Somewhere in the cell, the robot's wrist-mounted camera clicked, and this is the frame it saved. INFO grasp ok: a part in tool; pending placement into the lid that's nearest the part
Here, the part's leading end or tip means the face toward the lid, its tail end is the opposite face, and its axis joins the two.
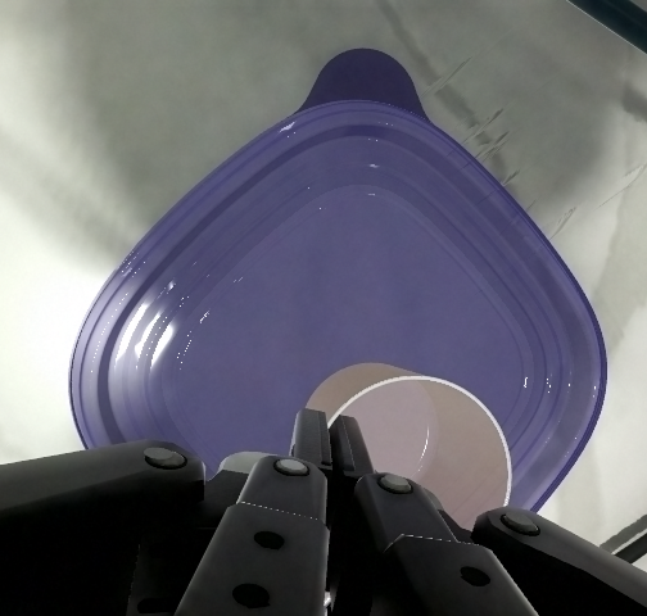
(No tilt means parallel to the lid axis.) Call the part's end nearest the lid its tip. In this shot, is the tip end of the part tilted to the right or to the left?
It's tilted to the right.

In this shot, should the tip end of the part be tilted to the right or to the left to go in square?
It should be tilted to the left.

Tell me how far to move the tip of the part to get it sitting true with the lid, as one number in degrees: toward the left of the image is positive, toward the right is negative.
2°

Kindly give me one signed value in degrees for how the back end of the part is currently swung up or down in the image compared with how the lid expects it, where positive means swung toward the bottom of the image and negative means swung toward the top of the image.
-2°

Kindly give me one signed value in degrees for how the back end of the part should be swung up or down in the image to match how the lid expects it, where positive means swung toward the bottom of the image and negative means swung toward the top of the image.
+2°

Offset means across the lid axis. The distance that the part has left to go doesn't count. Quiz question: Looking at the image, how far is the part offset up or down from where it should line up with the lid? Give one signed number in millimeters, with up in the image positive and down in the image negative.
-12.5 mm

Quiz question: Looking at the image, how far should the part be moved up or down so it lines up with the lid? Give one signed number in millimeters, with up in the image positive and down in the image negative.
+12.5 mm

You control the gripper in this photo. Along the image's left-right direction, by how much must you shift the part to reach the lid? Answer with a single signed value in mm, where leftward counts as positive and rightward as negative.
-3.0 mm

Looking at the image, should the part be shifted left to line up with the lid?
No

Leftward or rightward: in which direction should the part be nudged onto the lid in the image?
Rightward
